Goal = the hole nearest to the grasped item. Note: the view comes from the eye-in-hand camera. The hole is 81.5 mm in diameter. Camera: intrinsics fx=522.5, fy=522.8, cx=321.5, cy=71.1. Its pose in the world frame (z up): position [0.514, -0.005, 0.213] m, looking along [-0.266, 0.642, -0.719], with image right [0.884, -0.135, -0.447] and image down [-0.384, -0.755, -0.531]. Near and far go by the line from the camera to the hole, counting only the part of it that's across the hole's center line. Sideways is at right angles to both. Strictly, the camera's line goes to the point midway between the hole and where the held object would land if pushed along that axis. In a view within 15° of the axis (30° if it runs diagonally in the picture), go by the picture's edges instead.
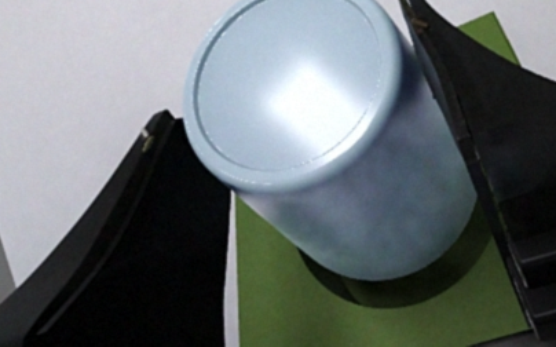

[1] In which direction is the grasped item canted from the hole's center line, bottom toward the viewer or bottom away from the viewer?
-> away
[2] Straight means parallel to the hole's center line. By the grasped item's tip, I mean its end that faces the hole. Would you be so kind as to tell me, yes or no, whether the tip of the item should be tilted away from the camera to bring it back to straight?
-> No
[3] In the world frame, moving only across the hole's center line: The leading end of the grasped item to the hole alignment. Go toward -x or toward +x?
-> +x
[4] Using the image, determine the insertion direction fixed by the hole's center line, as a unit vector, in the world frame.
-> [0.00, 0.00, -1.00]
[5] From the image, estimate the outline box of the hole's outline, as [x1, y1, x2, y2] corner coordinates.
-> [290, 92, 501, 308]
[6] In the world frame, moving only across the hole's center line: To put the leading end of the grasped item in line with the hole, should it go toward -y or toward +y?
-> -y
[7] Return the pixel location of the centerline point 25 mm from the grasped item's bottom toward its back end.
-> [352, 146]
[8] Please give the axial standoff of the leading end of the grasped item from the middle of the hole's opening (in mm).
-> 7.3
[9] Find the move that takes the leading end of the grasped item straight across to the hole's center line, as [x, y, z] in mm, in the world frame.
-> [1.6, -5.6, 0.0]
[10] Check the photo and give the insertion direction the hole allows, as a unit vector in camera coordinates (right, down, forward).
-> [0.45, 0.53, 0.72]
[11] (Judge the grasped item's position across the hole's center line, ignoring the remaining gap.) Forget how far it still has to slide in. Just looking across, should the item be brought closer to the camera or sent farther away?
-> closer
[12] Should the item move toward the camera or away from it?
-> toward
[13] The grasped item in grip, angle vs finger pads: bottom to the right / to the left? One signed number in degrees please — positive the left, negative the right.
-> 1
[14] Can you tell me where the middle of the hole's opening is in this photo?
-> [386, 188]
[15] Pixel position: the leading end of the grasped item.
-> [372, 168]
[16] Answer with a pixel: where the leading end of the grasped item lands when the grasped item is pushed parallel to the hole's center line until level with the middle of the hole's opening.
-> [379, 176]
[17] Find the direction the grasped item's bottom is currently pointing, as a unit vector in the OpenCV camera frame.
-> [0.34, 0.43, 0.84]
